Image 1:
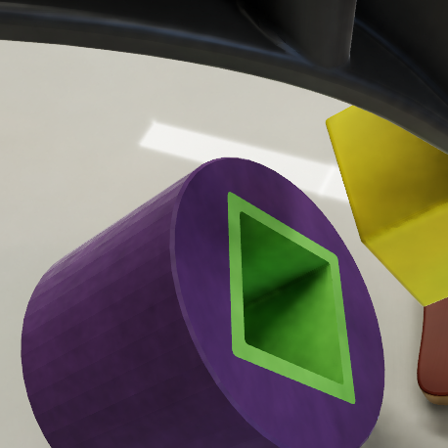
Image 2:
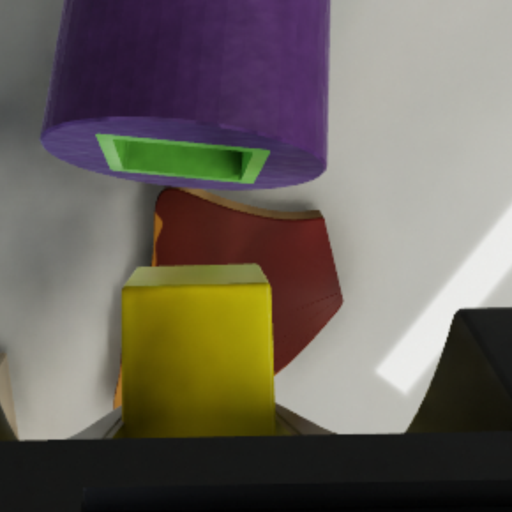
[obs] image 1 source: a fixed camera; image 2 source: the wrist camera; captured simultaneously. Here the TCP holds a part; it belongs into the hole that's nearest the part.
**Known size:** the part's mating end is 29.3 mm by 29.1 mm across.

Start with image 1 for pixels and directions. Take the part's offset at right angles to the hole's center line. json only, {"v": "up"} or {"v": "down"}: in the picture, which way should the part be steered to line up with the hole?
{"v": "down"}

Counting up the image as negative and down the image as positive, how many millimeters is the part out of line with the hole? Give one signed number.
-7.5 mm

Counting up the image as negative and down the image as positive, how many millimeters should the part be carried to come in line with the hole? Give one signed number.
+7.5 mm

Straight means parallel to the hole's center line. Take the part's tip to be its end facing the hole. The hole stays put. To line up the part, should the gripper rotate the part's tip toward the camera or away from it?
Rotate the tip 14° away from the camera.

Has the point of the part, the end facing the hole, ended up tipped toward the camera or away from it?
Toward the camera

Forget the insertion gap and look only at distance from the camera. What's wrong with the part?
Too close to the camera.

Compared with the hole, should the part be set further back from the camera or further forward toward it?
Further back
